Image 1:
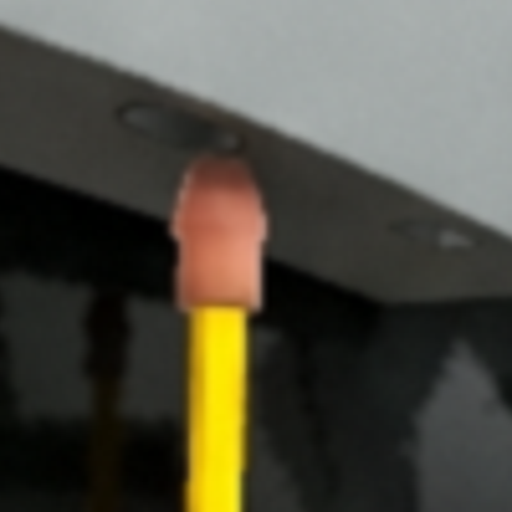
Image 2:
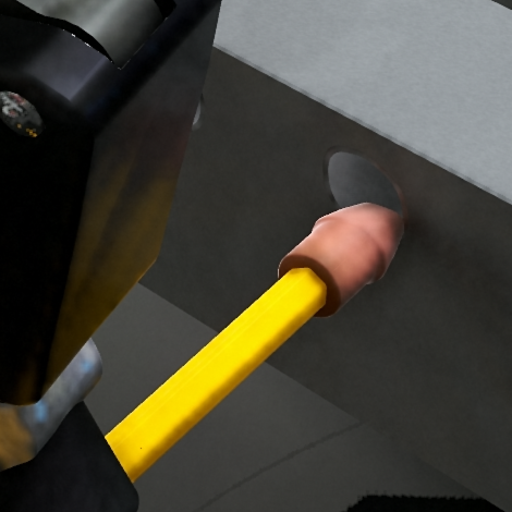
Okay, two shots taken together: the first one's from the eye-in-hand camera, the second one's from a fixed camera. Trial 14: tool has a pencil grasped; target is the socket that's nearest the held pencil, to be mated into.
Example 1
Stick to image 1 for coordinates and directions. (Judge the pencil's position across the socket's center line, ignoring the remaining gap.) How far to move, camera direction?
2.4 mm toward the camera.

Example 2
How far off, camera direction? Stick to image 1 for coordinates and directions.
2.4 mm too far from the camera.

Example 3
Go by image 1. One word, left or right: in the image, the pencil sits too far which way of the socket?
right

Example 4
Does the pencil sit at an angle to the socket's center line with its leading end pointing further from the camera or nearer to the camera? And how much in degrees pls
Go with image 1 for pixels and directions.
nearer, 1°

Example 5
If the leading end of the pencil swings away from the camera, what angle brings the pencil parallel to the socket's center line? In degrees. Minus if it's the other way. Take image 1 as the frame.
+1

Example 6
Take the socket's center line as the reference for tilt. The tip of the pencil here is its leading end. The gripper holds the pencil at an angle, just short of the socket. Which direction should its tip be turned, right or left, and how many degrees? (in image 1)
Right, 12 degrees

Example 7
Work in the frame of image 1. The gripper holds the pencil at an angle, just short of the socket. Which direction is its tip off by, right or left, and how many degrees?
Left, 12 degrees
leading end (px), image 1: (219, 160)
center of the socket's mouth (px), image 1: (181, 129)
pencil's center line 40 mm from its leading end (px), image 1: (216, 432)
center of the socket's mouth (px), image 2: (364, 194)
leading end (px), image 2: (384, 217)
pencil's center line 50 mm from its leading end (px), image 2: (204, 381)
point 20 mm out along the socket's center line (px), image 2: (276, 251)
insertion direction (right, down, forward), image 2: [0.69, -0.47, 0.55]
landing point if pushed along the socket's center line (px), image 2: (395, 210)
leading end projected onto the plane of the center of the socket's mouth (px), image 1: (223, 144)

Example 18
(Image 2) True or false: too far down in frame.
True
